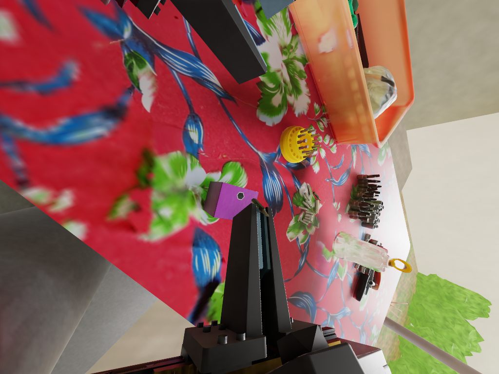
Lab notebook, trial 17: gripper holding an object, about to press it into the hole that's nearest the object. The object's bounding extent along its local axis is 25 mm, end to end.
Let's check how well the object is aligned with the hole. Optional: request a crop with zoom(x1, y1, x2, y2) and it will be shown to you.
zoom(200, 150, 300, 250)
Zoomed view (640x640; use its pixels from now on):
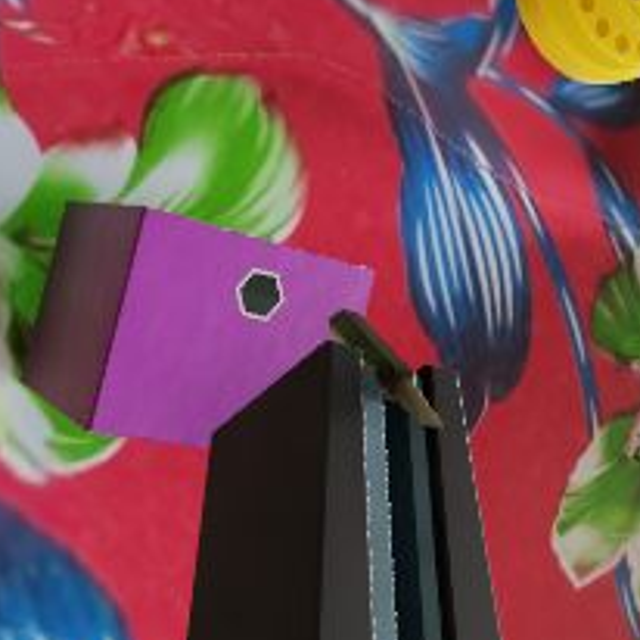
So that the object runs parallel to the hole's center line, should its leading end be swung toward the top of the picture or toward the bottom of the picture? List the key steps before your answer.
Leading end at (343, 322)
20 mm back along its center line: (412, 400)
If it were straight, that would be at (445, 347)
The difference has a component of 59.1 px toward the bottom of the picture
At about 9.63 px/mm, that's 59.1 / 9.63 = 6.1 mm
Its rear end leans asin(6.1 / 20) = 18° that way, so its leading end points toward the top of the picture
So: Down
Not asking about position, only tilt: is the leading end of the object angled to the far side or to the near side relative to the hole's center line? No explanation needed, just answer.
Far side
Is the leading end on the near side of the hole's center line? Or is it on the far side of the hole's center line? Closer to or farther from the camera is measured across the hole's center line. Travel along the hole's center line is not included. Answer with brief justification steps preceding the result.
Leading end at (343, 322), hole at (260, 294)
Gap along the axis ≈ 31.5 mm
Pushed straight in, it lands at (233, 295)
Its miss has a component of 26.4 px to the near side
Scale that way ≈ 5.83 px/mm
Offset = 26.4 / 5.83 = 4.5 mm
So: Near side
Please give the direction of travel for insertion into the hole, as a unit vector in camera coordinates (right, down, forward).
[-0.51, -0.05, 0.86]
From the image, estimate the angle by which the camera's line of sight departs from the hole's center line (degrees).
28
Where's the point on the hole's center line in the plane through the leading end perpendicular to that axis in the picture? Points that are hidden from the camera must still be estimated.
(375, 320)
